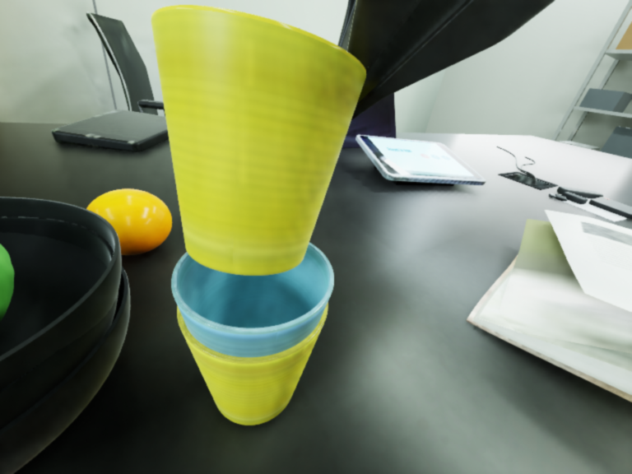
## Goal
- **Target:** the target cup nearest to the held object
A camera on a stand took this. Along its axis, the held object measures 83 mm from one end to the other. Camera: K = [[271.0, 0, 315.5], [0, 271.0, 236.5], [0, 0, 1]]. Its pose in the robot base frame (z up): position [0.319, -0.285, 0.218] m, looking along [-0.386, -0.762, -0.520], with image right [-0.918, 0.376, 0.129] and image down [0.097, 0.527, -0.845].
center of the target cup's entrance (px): (258, 268)
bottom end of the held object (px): (247, 250)
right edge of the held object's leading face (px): (302, 254)
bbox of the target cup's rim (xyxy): [176, 231, 329, 327]
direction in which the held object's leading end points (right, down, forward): [-0.18, 0.93, 0.32]
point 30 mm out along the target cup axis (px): (259, 215)
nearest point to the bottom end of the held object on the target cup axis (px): (258, 253)
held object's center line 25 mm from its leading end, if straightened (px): (247, 203)
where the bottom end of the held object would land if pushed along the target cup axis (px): (247, 265)
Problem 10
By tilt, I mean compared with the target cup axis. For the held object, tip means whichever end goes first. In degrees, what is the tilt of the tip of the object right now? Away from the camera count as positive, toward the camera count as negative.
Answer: -12°
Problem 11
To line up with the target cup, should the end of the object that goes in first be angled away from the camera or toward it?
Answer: away
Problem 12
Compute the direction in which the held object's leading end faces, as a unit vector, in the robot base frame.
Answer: [0.13, 0.18, -0.98]
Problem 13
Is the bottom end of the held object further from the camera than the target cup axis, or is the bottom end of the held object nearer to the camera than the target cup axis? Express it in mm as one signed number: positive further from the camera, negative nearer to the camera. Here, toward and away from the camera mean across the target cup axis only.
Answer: +2
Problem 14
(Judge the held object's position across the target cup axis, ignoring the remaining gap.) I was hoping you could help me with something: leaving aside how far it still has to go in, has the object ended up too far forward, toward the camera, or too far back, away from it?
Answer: back
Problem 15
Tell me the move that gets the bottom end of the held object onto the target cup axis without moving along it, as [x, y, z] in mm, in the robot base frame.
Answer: [-4.4, 3.3, 0.0]
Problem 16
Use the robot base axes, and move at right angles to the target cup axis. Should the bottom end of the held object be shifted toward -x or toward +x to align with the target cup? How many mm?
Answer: 4 mm -x
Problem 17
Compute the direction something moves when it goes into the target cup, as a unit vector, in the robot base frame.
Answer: [0.00, 0.00, -1.00]
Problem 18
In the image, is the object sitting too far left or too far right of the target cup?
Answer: Left
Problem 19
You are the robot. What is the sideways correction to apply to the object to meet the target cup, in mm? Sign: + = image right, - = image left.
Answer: +5 mm
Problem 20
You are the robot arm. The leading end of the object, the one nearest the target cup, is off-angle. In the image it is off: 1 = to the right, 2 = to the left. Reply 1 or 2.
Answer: 2
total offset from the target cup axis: 5 mm
